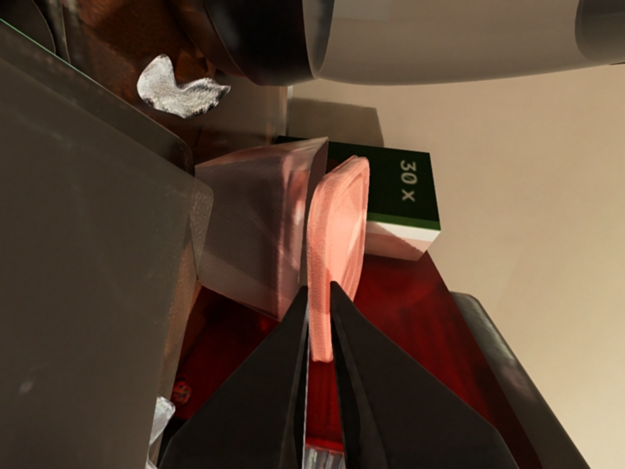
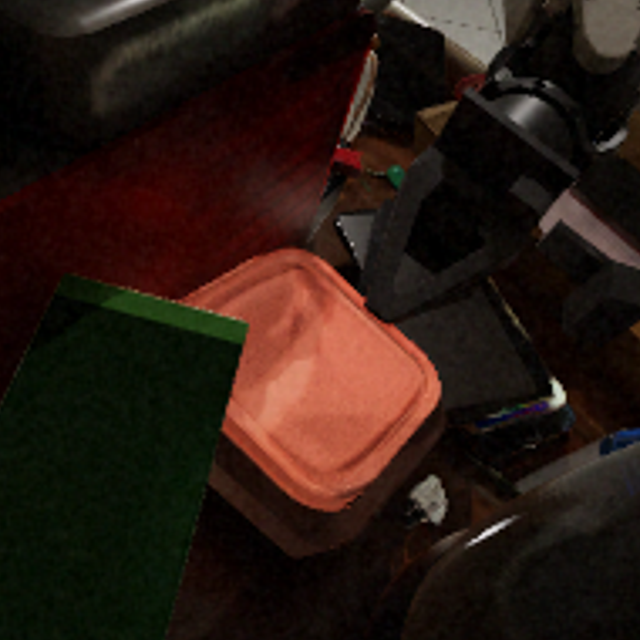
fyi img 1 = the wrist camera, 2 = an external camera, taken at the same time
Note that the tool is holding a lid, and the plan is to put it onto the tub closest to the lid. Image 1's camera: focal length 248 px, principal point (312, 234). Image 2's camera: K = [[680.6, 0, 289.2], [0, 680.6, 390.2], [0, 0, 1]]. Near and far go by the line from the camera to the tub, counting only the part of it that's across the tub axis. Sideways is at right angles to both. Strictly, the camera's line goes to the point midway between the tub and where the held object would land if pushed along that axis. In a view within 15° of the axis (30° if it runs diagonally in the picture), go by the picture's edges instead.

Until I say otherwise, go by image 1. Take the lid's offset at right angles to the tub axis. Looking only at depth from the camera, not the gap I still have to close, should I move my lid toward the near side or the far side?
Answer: Toward the near side.

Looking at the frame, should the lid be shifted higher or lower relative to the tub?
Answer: Higher

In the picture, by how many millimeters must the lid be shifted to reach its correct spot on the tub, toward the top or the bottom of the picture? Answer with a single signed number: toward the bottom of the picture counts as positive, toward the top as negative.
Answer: -13.0 mm

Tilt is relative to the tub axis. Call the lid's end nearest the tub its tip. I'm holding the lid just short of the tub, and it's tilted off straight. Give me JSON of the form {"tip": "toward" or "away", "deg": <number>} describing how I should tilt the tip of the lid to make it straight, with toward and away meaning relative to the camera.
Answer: {"tip": "toward", "deg": 14.0}

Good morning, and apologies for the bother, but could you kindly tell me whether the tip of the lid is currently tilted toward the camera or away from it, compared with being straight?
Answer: Away

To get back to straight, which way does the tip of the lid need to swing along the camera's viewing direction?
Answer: Toward the camera
